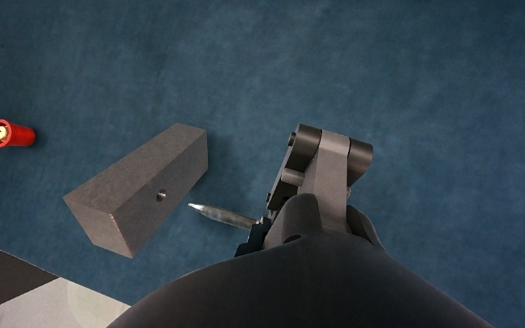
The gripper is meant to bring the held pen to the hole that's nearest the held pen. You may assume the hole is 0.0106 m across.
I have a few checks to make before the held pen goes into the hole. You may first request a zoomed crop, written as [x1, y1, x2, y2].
[130, 160, 230, 260]
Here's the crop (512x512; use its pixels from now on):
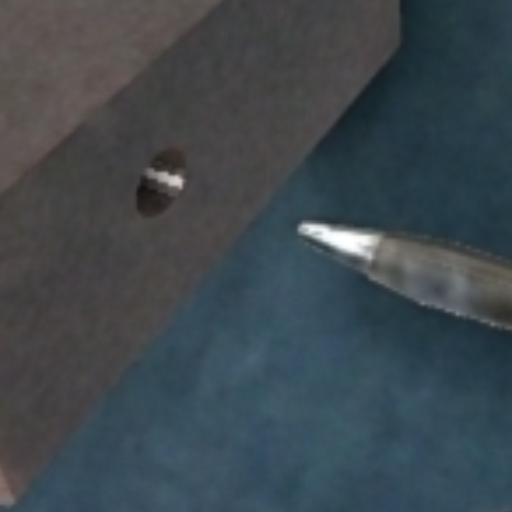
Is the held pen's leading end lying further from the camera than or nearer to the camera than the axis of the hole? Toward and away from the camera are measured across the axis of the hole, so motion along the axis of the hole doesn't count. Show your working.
Leading end at [301, 230], hole at [161, 183]
Gap along the axis ≈ 18.8 mm
Pushed straight in, it lands at [190, 194]
Its miss has a component of 31.7 px further from the camera
Scale that way ≈ 3.56 px/mm
Offset = 31.7 / 3.56 = 8.9 mm
So: Further
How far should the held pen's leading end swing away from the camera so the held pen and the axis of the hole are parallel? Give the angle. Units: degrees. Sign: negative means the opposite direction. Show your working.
If it were straight, the held pen would be seen about 66° from end-on
It's seen about 73° from end-on
Its back end leans 73 - 66 = 7° further from the camera, so its leading end points nearer to the camera
So: +7
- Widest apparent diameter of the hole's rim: 77 px
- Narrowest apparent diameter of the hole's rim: 40 px
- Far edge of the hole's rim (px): [180, 189]
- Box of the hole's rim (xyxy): [135, 147, 185, 218]
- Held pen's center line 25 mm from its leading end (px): [458, 278]
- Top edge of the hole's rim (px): [177, 148]
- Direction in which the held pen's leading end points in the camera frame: [-0.96, -0.29, 0.03]
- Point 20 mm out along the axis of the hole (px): [284, 222]
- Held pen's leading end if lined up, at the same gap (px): [277, 220]
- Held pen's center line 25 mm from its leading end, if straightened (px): [453, 279]
